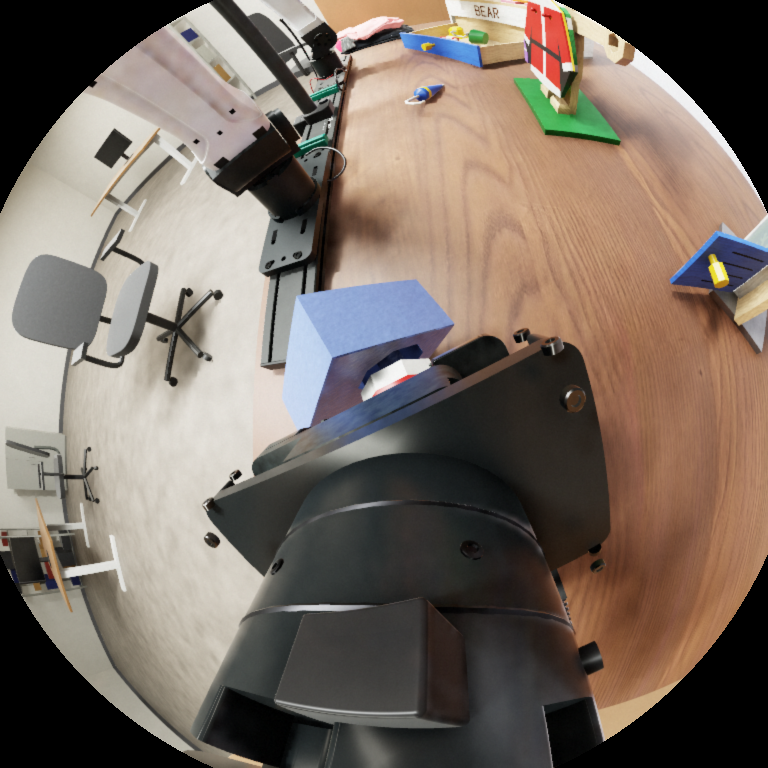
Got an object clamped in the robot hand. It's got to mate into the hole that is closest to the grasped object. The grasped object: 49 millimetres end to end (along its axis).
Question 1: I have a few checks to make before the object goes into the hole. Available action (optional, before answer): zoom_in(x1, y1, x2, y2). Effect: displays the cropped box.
zoom_in(300, 320, 460, 480)
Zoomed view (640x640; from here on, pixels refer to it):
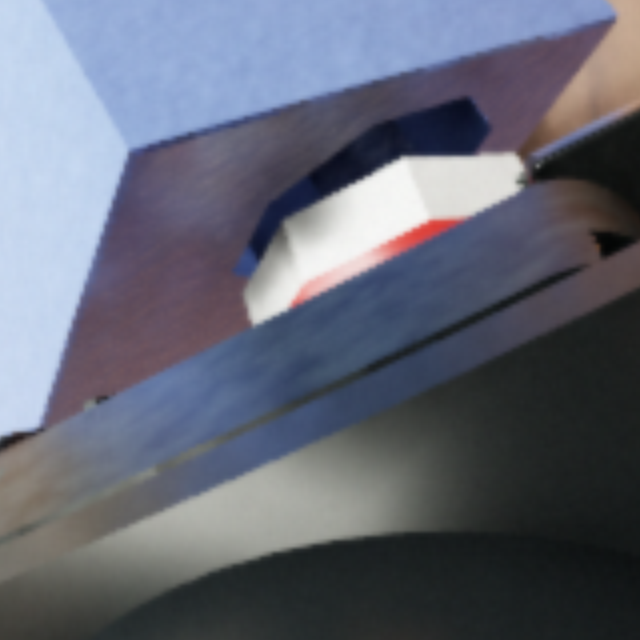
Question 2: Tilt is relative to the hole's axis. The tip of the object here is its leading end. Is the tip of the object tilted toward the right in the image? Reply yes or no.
yes
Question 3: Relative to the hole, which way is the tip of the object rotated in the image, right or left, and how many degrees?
Right, 11 degrees
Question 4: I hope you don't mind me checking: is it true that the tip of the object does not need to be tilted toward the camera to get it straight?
No
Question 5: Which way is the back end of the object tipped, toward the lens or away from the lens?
Toward the lens
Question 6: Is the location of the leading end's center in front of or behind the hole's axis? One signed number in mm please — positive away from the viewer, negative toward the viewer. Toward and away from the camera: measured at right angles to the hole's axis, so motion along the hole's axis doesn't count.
-9.7
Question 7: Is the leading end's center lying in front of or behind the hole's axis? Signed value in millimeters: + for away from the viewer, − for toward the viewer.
-9.7
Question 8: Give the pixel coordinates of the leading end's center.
[397, 245]
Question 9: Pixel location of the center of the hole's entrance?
[366, 197]
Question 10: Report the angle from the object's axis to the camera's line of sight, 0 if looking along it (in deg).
63°
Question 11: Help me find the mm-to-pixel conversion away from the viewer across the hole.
2.3
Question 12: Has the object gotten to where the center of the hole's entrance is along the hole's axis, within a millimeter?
No
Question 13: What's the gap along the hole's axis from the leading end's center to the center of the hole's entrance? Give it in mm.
11.5 mm
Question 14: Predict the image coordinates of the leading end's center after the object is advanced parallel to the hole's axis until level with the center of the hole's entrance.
[352, 179]
